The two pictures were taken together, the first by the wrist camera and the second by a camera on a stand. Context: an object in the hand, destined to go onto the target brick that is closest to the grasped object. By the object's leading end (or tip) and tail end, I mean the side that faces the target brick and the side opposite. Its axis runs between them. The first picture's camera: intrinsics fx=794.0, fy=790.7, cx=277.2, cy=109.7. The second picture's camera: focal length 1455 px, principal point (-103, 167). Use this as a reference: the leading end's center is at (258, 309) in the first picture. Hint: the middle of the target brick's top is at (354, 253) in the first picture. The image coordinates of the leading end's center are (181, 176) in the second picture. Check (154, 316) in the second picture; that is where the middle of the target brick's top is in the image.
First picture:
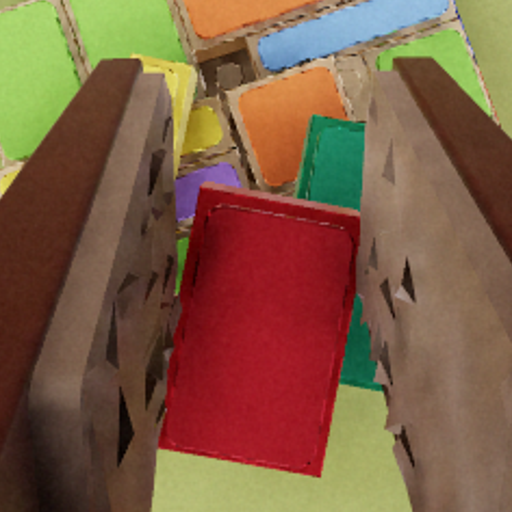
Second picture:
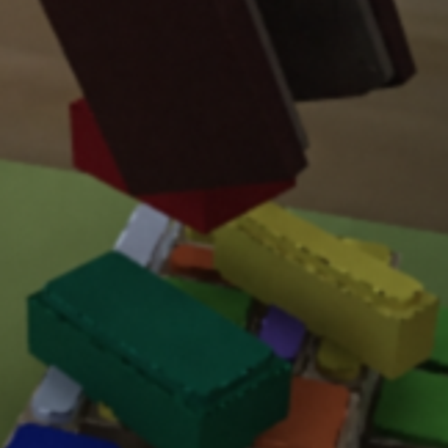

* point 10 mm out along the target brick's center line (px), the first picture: (365, 262)
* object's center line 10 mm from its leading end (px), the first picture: (260, 333)
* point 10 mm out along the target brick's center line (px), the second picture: (156, 252)
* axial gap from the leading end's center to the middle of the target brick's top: 1.4 cm
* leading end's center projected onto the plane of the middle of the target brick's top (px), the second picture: (178, 263)
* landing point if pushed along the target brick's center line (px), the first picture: (258, 290)
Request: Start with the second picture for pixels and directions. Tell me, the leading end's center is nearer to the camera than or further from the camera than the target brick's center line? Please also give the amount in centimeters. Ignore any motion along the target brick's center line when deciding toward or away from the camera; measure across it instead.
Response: 1.2 cm further
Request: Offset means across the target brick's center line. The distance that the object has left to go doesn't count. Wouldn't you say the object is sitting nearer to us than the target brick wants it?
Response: No
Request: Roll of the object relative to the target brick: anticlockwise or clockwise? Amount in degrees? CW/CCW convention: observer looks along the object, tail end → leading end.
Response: 0 degrees
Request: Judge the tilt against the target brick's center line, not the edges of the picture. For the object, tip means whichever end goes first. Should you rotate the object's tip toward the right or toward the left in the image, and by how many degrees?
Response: Toward the left, 3°
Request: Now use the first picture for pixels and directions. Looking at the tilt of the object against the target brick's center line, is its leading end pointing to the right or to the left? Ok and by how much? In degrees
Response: 1 degree left
